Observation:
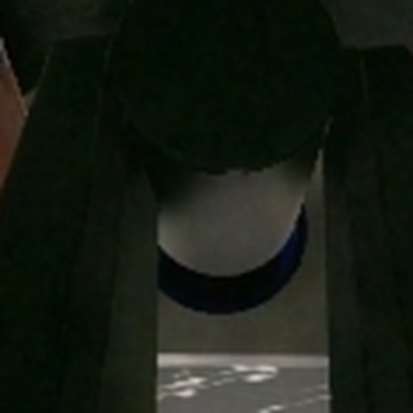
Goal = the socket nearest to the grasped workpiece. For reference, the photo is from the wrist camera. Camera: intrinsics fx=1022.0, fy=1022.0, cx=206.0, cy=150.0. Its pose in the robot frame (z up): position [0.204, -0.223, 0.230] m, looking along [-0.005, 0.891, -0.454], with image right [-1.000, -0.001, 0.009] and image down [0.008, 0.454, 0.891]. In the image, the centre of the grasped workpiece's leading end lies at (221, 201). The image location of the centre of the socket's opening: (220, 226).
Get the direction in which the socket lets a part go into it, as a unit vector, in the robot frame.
[0.00, 0.97, -0.23]
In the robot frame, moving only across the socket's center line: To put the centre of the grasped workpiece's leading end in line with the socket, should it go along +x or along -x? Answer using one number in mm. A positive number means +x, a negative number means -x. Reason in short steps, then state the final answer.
Move right ≈ 0.1 mm, along [-1.00, 0.00, 0.01]
Move toward the bottom of the picture ≈ -0.1 mm, along [0.01, 0.23, 0.97]
x: 0.1 × -1.0 + -0.1 × 0.01 = -0.1 mm
Answer: -0.1
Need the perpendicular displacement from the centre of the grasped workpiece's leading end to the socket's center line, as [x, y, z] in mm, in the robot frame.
[-0.1, 0.0, -0.1]
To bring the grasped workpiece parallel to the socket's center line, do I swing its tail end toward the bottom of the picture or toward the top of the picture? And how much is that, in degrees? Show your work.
Leading end at (221, 201)
30 mm back along its center line: (225, 105)
If it were straight, that would be at (229, 125)
The difference has a component of 20.2 px toward the top of the picture
At about 12.95 px/mm, that's 20.2 / 12.95 = 1.6 mm
Its tail end leans asin(1.6 / 30) = 3° that way, so its leading end points toward the bottom of the picture
Answer: 3 degrees down
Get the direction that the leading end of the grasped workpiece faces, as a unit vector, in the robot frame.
[-0.01, 0.98, -0.18]
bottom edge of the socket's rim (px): (220, 303)
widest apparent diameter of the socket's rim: 153 px
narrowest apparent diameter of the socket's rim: 150 px
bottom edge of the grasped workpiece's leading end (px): (222, 277)
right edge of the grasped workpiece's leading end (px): (297, 201)
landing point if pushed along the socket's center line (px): (219, 227)
